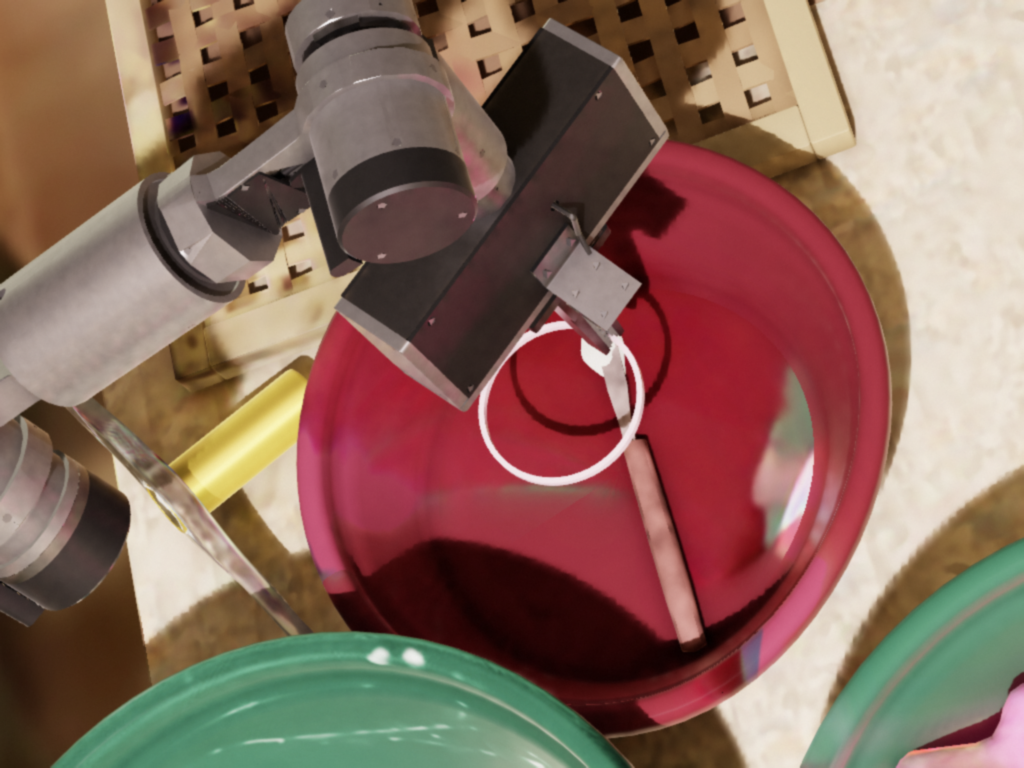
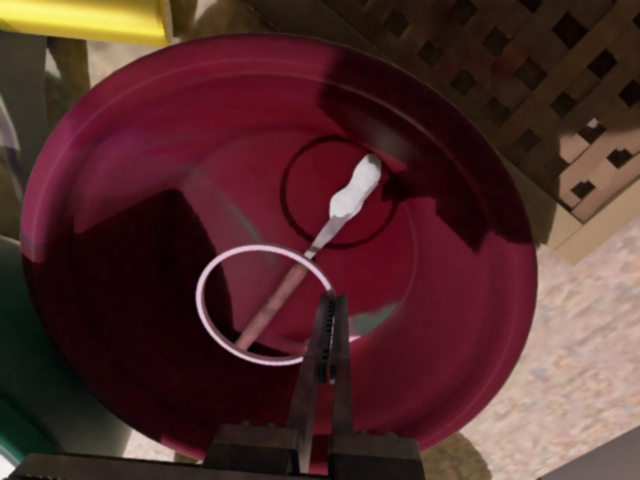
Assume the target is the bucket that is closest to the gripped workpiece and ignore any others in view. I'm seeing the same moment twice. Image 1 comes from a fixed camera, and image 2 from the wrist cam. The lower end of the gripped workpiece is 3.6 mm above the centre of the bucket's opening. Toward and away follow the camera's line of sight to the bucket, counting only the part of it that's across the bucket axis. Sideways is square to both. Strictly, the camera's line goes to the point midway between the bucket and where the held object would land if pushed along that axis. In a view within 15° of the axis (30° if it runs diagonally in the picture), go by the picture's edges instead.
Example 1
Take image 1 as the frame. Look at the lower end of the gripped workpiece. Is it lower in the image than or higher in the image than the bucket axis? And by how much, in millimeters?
Higher, 11.6 mm
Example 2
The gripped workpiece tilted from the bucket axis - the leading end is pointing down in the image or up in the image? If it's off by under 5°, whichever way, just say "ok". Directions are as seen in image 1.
ok
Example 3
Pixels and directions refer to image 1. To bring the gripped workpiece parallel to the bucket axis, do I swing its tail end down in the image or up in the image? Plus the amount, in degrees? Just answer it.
Up, 0.6°
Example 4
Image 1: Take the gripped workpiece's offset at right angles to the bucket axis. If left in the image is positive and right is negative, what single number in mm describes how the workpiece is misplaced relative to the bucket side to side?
+8.7 mm
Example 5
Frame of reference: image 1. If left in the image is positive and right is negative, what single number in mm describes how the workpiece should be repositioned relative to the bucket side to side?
-8.7 mm
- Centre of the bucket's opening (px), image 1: [581, 425]
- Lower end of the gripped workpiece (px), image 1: [562, 403]
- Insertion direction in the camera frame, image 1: [0.32, 0.35, 0.88]
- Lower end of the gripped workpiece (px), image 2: [267, 306]
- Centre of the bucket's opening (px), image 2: [265, 321]
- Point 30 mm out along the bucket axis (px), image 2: [252, 356]
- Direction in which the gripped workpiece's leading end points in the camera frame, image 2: [0.10, -0.40, 0.91]
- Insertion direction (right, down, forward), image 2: [0.08, -0.41, 0.91]
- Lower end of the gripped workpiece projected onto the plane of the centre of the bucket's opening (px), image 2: [269, 303]
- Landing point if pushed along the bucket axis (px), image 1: [564, 406]
